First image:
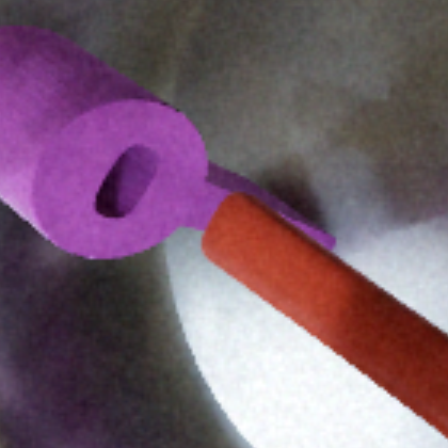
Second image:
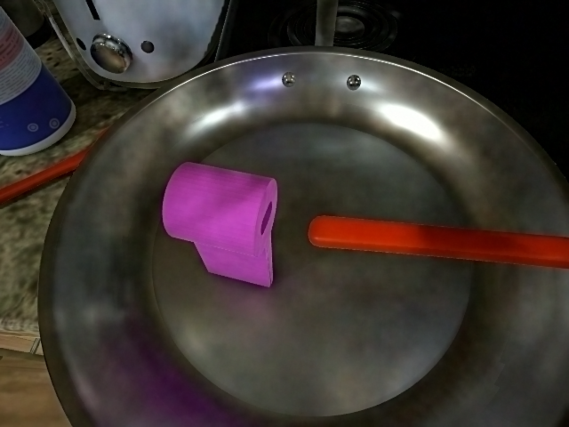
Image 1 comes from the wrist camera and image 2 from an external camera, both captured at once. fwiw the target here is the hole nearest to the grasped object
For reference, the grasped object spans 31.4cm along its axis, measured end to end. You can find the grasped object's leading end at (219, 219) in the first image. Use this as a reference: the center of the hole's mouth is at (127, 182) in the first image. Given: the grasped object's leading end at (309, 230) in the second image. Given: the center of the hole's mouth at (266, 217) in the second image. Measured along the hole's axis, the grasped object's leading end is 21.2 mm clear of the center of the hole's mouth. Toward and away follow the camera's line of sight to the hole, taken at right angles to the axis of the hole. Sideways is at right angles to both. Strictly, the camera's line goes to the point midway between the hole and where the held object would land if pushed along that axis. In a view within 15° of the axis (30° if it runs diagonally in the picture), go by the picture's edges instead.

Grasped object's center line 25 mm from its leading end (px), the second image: (360, 234)
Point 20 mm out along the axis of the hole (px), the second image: (306, 226)
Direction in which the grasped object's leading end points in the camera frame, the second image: [-0.96, -0.07, 0.27]
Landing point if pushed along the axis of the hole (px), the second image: (269, 221)
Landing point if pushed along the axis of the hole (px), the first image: (163, 178)
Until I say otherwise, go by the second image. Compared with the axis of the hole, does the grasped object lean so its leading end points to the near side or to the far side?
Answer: Far side
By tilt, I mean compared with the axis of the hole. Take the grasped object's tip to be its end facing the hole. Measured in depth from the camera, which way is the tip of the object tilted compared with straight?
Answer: Away from the camera
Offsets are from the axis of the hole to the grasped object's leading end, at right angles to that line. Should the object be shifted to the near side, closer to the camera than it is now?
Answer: Yes
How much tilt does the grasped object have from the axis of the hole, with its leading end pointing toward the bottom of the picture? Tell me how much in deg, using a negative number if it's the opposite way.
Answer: 7
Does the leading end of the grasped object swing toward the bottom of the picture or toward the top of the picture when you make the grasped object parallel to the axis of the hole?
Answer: Up
